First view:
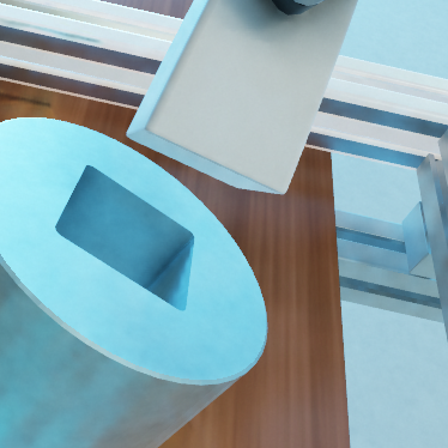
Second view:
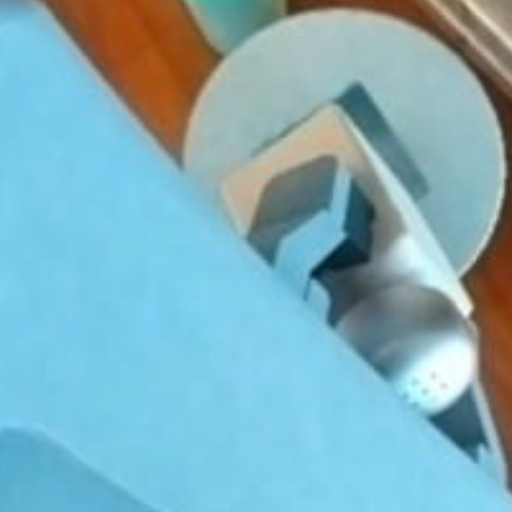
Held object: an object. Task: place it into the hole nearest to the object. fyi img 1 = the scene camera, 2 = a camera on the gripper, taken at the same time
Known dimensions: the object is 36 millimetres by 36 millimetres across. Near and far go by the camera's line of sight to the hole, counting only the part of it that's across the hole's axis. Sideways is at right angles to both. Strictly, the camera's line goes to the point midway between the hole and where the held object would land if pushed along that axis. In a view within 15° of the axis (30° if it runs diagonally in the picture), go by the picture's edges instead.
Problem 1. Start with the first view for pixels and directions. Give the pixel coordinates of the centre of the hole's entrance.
(132, 232)

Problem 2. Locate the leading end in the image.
(197, 163)

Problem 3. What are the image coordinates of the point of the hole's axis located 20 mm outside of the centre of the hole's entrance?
(175, 180)

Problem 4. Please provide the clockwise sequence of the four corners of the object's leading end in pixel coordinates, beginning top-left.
(124, 136), (144, 130), (287, 196), (238, 189)

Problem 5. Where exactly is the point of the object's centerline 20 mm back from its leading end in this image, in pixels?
(231, 88)

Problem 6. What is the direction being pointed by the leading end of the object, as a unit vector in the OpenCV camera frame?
[-0.40, 0.91, 0.11]

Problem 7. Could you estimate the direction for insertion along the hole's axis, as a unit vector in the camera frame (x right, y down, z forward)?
[-0.53, 0.65, 0.54]

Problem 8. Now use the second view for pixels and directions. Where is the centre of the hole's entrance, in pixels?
(338, 171)

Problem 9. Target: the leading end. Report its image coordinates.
(315, 189)

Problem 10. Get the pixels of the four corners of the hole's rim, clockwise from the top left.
(246, 148), (358, 77), (433, 191), (318, 259)

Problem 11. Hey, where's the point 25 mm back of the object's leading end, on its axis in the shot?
(341, 239)

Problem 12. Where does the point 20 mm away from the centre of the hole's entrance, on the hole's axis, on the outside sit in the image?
(326, 182)

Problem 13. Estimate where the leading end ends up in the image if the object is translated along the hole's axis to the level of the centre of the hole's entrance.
(332, 173)

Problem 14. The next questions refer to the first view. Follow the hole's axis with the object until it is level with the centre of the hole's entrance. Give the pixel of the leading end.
(137, 236)

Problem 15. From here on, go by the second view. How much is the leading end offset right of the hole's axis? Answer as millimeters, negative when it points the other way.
-1.7

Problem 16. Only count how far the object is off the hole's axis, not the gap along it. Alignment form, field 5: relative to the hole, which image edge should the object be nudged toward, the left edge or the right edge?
Right edge

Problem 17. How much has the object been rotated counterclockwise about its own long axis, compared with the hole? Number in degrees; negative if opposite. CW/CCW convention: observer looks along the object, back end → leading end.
2.4

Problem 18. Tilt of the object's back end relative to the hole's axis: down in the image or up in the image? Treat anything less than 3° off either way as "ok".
down

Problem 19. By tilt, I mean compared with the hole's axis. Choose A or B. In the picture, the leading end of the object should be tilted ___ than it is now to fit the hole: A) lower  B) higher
A

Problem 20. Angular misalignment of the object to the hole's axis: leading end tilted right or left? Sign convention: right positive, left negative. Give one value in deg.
-23.6

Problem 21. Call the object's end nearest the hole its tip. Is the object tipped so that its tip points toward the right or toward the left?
Its tip points toward the left.
